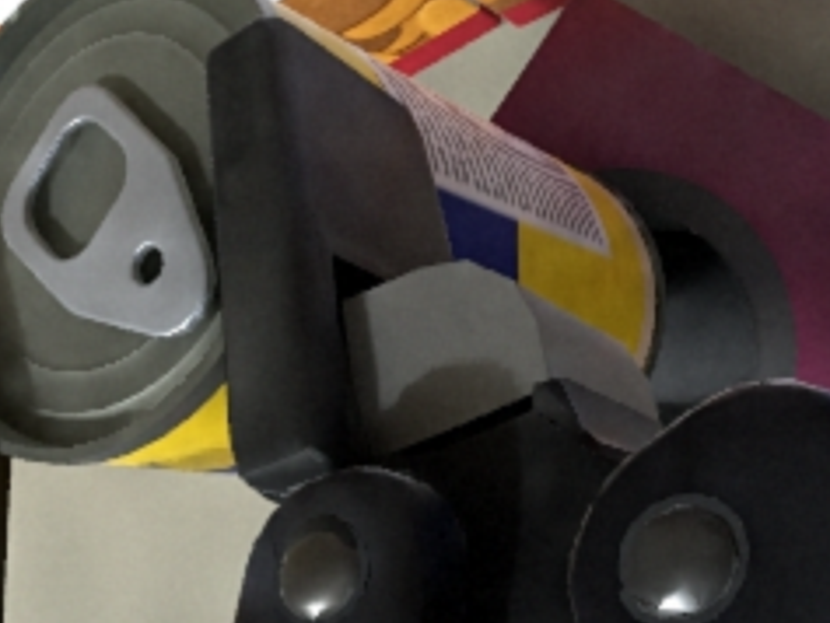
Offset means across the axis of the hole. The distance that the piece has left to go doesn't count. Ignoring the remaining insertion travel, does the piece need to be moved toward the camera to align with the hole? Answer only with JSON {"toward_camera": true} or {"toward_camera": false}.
{"toward_camera": true}
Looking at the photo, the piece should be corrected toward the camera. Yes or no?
Yes
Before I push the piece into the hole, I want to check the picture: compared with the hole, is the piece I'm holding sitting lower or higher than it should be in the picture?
higher
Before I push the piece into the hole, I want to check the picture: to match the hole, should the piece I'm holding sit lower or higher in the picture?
lower
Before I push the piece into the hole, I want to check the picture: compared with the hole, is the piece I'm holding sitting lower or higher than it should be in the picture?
higher
